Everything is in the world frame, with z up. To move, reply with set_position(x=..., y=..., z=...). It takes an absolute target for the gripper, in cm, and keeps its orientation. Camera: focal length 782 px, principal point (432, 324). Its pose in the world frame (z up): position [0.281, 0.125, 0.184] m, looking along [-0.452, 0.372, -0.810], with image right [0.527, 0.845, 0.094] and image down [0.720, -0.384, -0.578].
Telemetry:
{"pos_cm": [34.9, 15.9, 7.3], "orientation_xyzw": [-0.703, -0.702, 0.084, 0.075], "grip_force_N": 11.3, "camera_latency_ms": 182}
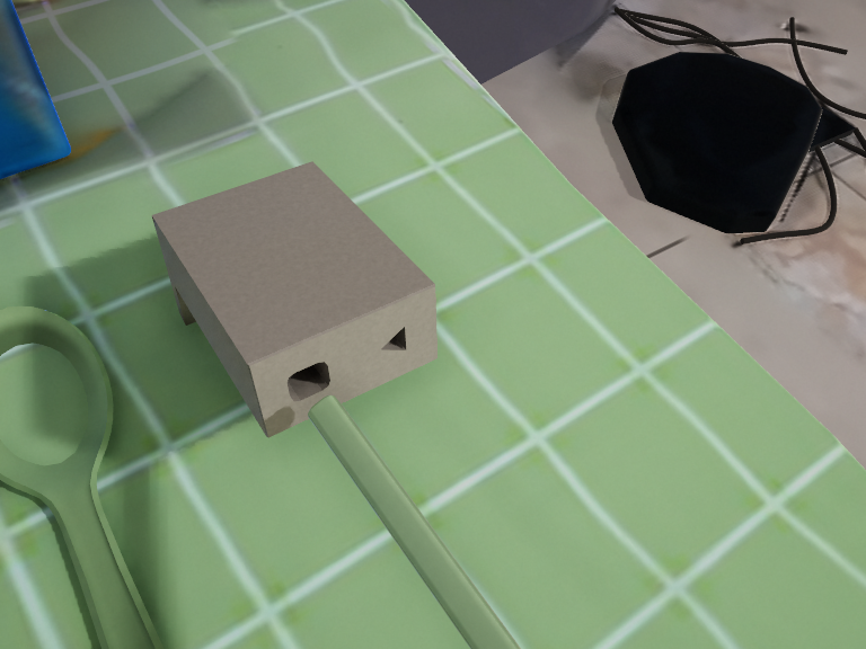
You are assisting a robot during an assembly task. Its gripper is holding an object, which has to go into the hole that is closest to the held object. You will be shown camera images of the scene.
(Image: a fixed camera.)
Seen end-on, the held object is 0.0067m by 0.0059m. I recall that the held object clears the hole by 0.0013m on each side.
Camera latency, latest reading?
182 ms

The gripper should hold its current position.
set_position(x=34.9, y=15.9, z=7.3)

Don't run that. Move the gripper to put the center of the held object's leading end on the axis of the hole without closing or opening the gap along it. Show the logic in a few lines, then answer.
Now at [34.9, 15.9, 7.3]
Move by [0.0, 0.1, 0.0]
x: 34.9 + 0.0 = 34.9
y: 15.9 + 0.1 = 16.0
z: 7.3 + 0.0 = 7.3
Answer: set_position(x=34.9, y=16.0, z=7.3)
